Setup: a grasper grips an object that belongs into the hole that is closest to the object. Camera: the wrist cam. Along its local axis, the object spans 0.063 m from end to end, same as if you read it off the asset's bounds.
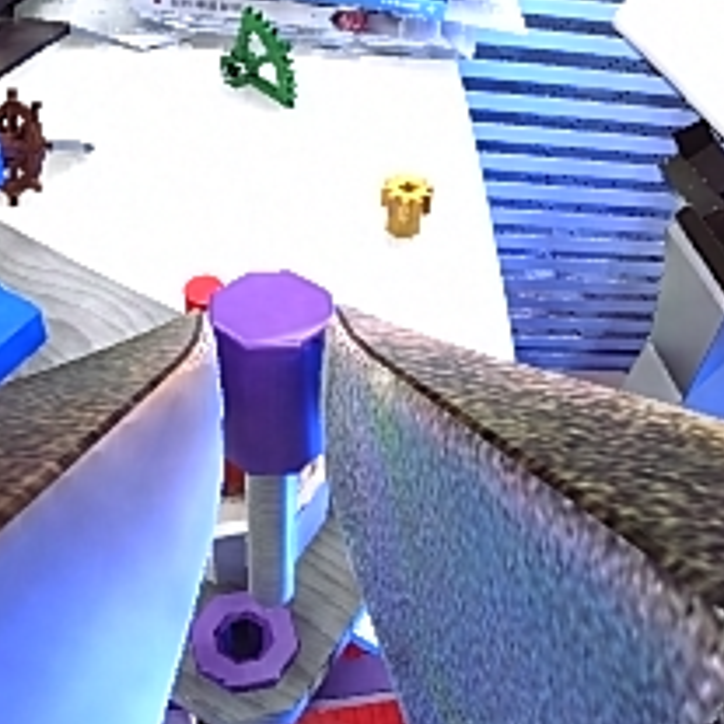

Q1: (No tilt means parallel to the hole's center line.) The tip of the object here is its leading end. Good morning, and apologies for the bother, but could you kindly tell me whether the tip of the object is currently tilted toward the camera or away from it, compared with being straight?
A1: Toward

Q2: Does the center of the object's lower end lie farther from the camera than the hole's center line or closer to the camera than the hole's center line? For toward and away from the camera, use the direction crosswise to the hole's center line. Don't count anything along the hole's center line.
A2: farther

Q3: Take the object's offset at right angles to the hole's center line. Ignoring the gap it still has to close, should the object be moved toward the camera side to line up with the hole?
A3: Yes

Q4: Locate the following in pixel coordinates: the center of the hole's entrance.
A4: [243, 636]

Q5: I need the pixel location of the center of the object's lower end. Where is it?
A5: [270, 599]

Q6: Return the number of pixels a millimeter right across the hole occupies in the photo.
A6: 5.9

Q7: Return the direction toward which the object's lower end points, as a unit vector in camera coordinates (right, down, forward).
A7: [0.02, 0.84, 0.54]

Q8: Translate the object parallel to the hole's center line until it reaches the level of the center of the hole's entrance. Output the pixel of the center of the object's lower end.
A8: [269, 621]

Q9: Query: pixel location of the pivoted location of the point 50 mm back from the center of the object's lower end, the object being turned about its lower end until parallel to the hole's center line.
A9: [275, 418]

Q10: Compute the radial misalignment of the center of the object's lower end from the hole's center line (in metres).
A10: 0.0053 m
